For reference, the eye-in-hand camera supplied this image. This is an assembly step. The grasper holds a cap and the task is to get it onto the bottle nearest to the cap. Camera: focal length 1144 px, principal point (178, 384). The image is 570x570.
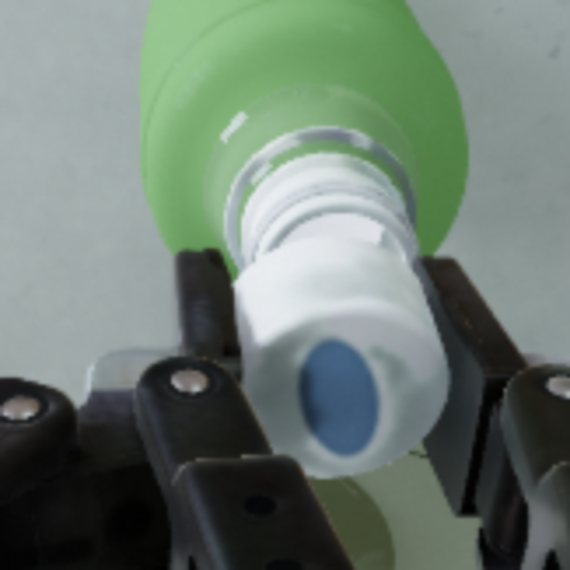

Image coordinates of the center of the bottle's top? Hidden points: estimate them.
(337, 279)
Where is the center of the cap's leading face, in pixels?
(321, 325)
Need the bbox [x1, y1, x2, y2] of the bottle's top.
[255, 202, 418, 351]
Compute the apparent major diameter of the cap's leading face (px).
211
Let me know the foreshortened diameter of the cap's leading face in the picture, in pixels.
168
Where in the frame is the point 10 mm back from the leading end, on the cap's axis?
(331, 367)
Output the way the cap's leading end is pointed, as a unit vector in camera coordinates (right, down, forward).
[-0.04, -0.62, 0.78]
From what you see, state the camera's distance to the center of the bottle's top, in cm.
18.4 cm
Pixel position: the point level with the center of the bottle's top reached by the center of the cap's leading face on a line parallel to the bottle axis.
(307, 270)
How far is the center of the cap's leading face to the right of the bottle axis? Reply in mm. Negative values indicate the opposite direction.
-4.2
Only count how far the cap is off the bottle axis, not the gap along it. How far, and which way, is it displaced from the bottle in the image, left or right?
4.2 mm left
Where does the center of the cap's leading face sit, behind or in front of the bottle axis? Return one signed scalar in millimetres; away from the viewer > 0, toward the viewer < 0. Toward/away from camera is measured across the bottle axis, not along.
-3.0
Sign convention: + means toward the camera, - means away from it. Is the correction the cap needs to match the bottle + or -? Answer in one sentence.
The correction is -.
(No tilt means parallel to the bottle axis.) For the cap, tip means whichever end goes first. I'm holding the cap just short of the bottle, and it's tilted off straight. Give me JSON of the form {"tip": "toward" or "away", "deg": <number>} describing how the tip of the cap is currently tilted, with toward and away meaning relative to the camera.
{"tip": "toward", "deg": 9}
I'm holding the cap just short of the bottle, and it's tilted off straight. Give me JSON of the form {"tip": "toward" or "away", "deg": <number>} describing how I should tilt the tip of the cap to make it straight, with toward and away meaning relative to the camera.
{"tip": "away", "deg": 9}
